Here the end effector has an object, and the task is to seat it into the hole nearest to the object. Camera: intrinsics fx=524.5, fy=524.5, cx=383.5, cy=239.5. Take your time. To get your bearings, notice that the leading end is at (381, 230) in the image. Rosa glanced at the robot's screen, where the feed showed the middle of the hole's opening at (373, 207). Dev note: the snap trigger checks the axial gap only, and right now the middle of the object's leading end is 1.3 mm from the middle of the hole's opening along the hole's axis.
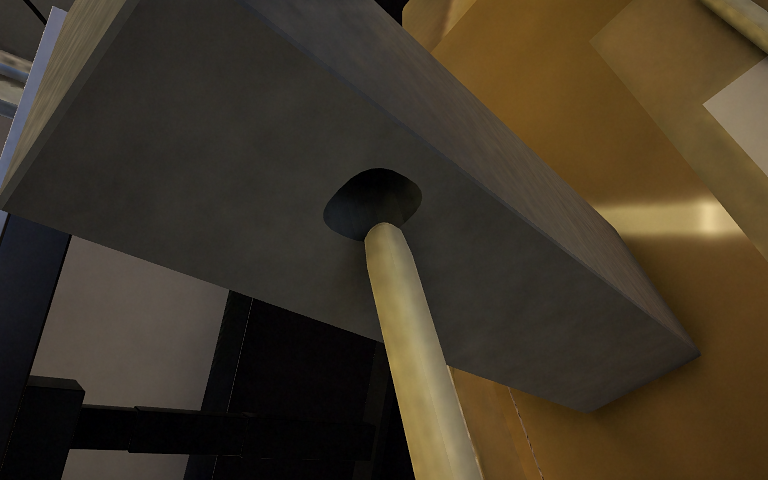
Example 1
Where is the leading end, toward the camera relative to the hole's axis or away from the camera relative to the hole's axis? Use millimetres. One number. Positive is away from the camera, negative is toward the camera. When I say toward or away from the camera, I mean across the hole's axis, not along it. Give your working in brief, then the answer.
Leading end at (381, 230), hole at (373, 207)
Gap along the axis ≈ 1.3 mm
Pushed straight in, it lands at (378, 220)
Its miss has a component of 13.6 px away from the camera
Scale that way ≈ 7.9 px/mm
Offset = 13.6 / 7.9 = 1.7 mm
=> 1.7
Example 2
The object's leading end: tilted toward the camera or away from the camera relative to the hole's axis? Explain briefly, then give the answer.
If it were straight, the object would be seen about 49° from end-on
It's seen about 56° from end-on
Its rear end leans 56 - 49 = 7° away from the camera, so its leading end points toward the camera
=> Toward
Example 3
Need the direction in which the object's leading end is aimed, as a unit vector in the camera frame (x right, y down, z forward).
[-0.22, -0.81, 0.54]
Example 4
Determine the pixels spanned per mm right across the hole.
11.7
